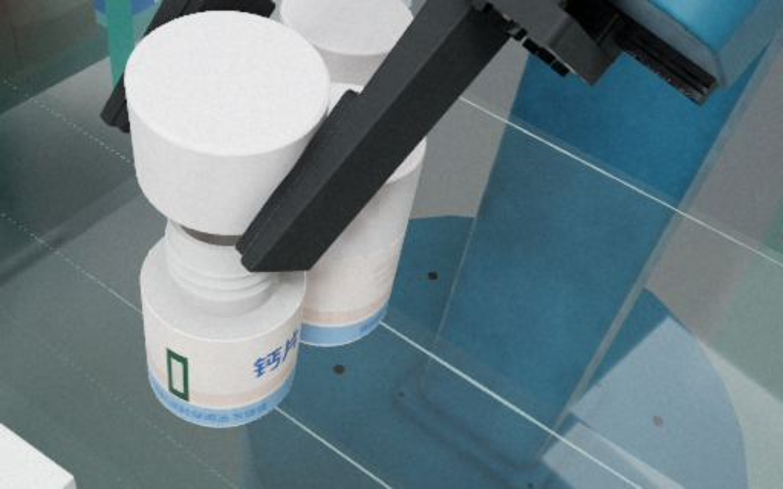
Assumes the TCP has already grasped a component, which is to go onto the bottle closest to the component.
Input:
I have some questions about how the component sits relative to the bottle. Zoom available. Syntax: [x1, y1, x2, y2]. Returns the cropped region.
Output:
[40, 0, 390, 350]
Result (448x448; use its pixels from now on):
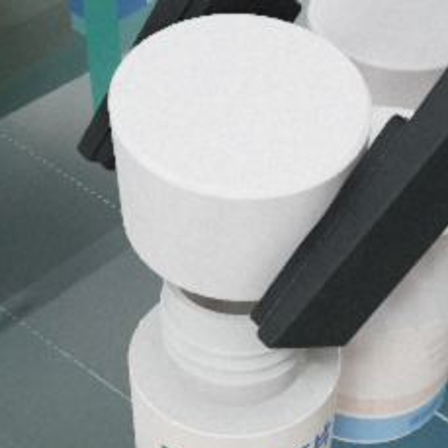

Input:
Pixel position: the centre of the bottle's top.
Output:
(238, 266)

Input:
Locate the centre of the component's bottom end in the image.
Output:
(242, 208)

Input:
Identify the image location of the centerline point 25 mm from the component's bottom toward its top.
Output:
(243, 103)

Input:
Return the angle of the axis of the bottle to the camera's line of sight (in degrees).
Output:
45°

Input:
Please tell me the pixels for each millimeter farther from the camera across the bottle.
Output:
4.0

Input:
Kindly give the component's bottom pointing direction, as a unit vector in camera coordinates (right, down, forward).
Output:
[-0.16, 0.57, 0.80]

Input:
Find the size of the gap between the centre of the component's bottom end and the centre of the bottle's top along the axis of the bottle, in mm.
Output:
9.6 mm

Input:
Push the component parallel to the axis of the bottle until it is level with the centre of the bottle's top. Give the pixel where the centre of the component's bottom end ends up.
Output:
(241, 247)

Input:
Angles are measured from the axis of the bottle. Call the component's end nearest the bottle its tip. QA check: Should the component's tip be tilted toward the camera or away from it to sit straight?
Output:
The tip should be tilted 8° toward the camera.

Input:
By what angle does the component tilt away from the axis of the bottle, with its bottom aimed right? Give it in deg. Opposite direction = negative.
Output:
1

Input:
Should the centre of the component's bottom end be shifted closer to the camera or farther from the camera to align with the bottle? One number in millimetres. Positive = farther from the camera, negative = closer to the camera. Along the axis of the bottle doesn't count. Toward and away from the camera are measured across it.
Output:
-4.9
